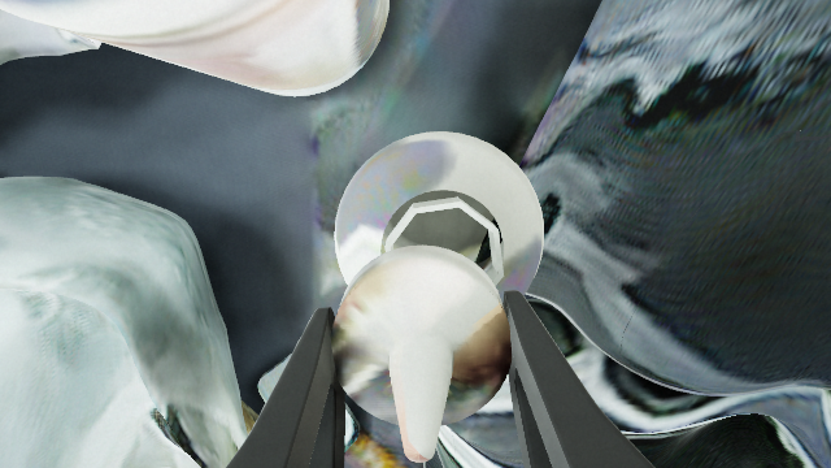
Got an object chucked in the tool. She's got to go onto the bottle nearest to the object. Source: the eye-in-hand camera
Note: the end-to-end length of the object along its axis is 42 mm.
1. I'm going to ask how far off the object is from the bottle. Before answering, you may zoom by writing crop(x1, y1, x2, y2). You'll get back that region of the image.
crop(180, 88, 560, 468)
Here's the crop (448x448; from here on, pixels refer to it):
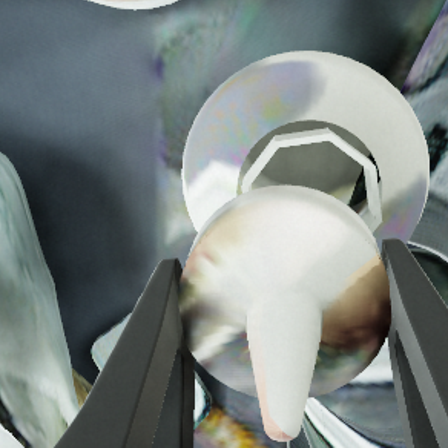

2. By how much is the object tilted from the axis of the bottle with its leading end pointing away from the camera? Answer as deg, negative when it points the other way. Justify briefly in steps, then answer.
If it were straight, the object would be seen about 21° from end-on
It's seen about 28° from end-on
Its back end leans 28 - 21 = 7° farther from the camera, so its leading end points closer to the camera
Final answer: -7

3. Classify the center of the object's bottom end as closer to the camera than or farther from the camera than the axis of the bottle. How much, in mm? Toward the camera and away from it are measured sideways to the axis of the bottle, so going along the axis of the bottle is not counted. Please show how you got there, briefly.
Leading end at (284,275), bottle at (312,204)
Gap along the axis ≈ 17.7 mm
Pushed straight on, it lands at (283,246)
Its miss has a component of 38.1 px farther from the camera
Scale that way ≈ 4.39 px/mm
Offset = 38.1 / 4.39 = 8.7 mm
Final answer: 8.7 mm farther

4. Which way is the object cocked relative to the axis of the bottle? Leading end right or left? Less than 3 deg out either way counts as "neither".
neither

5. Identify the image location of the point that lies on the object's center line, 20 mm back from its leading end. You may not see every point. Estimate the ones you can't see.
(283,333)

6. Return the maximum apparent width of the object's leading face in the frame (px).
194

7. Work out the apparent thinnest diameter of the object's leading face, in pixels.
173

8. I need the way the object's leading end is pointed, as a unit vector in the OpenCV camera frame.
[0.02, -0.31, 0.95]

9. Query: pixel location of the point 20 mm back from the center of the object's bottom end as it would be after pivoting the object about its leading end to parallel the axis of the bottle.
(286,320)
